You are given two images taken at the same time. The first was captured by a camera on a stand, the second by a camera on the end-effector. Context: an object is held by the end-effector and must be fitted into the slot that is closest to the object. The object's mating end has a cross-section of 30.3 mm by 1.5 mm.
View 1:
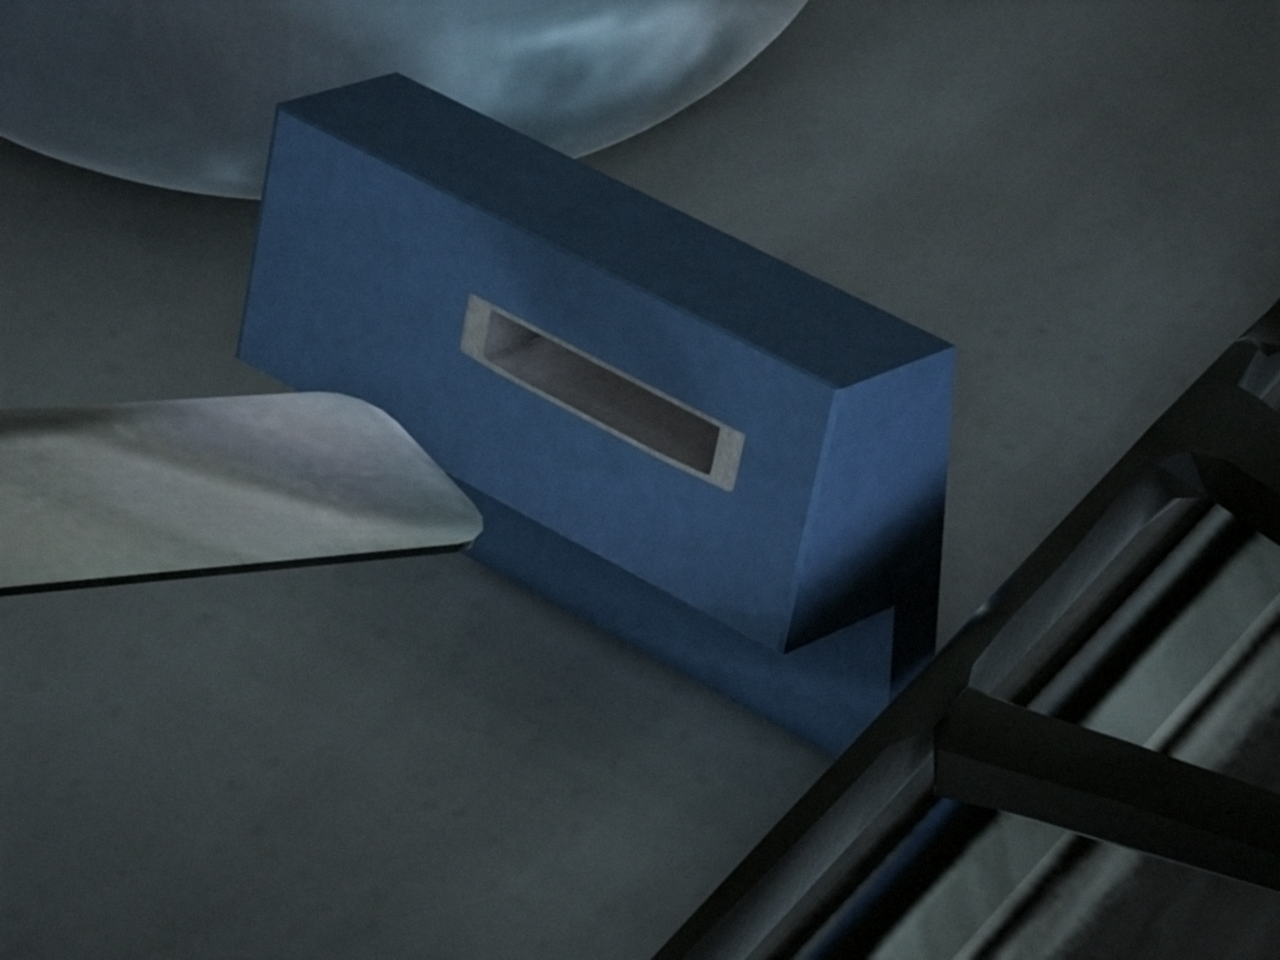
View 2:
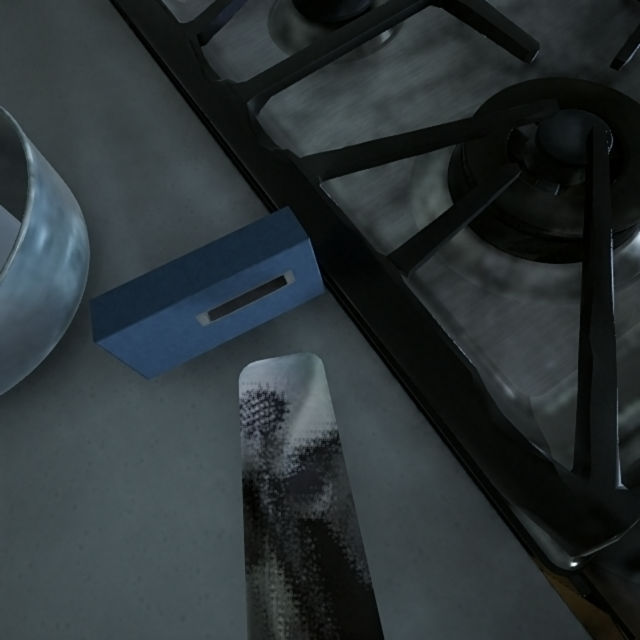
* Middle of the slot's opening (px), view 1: (598, 393)
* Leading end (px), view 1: (433, 466)
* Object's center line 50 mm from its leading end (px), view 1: (57, 502)
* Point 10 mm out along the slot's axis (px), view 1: (544, 412)
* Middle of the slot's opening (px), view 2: (247, 298)
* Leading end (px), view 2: (279, 357)
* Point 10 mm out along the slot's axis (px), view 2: (254, 316)
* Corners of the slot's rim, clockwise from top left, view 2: (203, 313), (283, 274), (288, 284), (210, 322)
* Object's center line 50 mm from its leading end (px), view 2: (298, 505)
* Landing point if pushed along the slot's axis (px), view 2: (251, 296)
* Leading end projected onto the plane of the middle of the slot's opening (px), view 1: (611, 402)
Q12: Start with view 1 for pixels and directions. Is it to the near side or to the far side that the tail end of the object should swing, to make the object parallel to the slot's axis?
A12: Near side
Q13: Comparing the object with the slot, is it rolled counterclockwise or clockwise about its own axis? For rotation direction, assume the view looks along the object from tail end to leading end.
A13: Clockwise
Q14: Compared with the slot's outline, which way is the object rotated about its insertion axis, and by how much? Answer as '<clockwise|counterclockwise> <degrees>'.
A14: clockwise 8
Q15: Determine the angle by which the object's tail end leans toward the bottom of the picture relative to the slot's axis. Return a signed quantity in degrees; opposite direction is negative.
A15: -12
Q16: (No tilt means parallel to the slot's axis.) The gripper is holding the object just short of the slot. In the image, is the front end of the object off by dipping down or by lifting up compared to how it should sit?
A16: down
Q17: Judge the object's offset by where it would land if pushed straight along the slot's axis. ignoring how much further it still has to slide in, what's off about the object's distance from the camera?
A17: it's too close
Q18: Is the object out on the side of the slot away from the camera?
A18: No
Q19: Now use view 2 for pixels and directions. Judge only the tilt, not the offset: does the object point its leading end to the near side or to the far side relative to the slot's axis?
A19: Far side
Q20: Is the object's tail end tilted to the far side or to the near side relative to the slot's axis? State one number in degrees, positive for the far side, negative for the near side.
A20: -3
